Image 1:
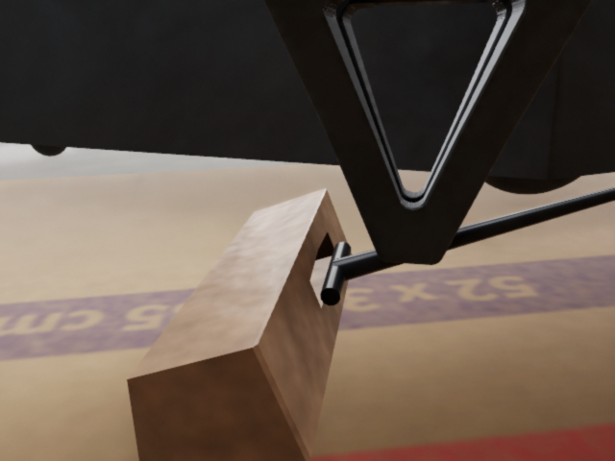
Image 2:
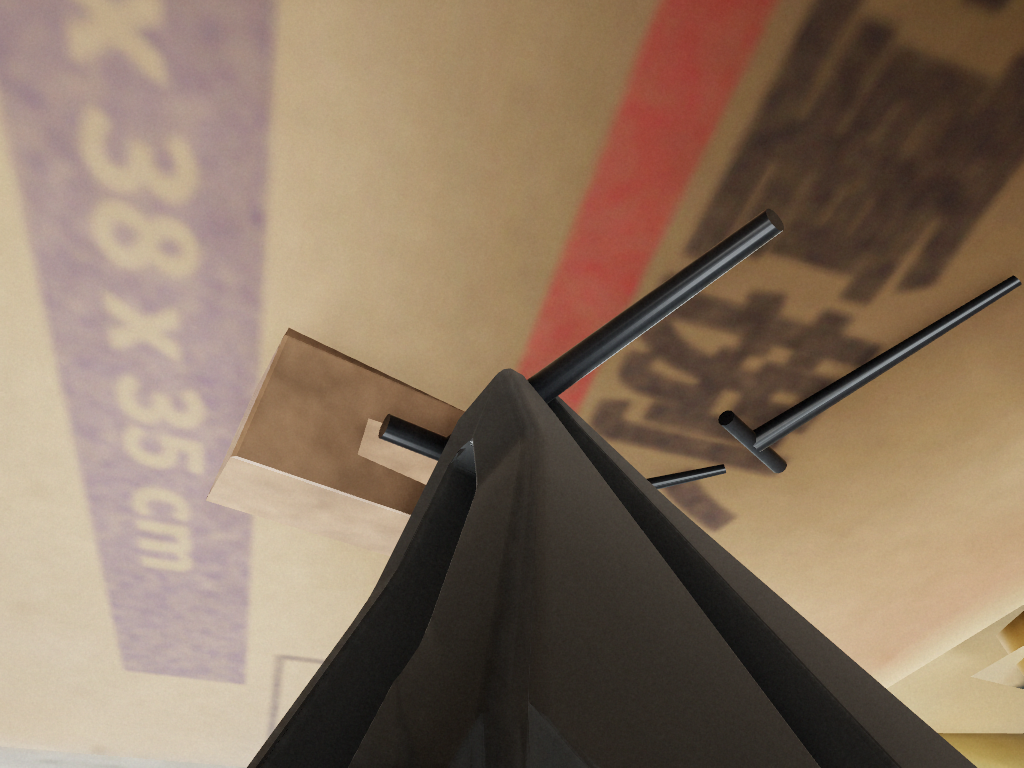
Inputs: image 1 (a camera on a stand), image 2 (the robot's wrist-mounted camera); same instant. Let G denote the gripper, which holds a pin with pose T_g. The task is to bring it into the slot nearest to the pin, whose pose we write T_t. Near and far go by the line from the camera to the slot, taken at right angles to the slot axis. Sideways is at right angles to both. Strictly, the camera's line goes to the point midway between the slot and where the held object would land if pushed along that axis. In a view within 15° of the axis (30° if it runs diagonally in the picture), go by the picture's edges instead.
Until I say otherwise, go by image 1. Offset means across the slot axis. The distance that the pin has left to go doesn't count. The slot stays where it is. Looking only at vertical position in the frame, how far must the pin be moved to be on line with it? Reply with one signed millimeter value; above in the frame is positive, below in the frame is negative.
+2.0 mm
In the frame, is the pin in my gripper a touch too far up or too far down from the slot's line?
down
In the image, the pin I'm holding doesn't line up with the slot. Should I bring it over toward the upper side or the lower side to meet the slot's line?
upper
